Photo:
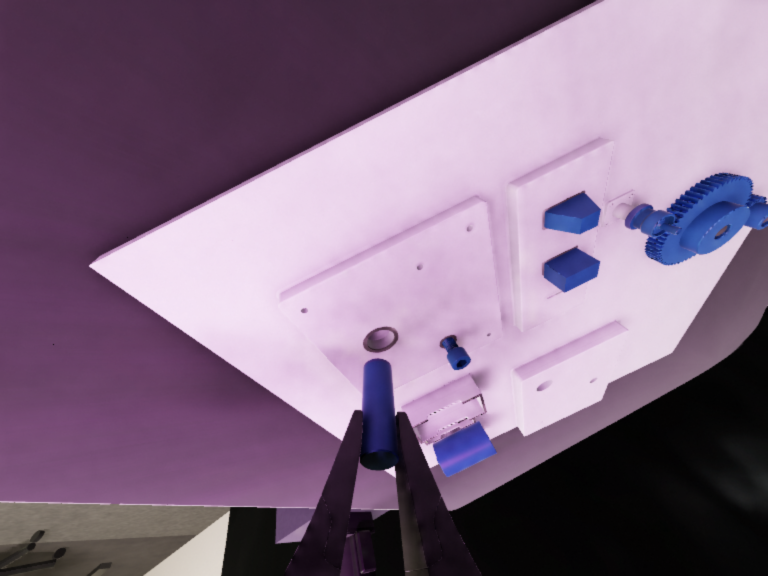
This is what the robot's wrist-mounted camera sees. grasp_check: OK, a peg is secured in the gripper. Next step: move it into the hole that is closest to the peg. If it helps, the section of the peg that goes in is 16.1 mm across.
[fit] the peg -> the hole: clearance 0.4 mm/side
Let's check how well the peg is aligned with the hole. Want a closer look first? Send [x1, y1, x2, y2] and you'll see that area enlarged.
[260, 270, 490, 500]
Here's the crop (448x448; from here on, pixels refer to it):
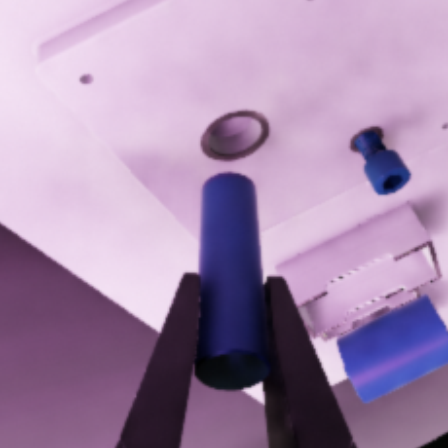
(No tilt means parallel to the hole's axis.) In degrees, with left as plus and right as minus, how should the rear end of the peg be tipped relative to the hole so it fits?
-12°
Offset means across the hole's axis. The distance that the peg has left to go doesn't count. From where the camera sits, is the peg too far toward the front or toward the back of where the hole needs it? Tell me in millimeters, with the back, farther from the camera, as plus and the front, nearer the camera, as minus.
+5.2 mm
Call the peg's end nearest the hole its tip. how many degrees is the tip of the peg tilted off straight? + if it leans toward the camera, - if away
-9°
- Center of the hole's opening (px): (235, 137)
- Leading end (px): (228, 190)
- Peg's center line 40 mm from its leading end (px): (232, 327)
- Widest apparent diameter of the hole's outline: 56 px
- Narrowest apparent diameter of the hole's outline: 37 px
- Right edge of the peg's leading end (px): (255, 185)
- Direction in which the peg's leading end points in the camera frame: [-0.04, -0.52, 0.86]
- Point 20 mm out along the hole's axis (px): (254, 189)
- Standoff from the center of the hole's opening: 13.8 mm
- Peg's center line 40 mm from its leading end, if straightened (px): (271, 330)
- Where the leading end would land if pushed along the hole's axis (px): (217, 154)
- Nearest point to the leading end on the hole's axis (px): (248, 172)
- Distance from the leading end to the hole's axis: 8.6 mm
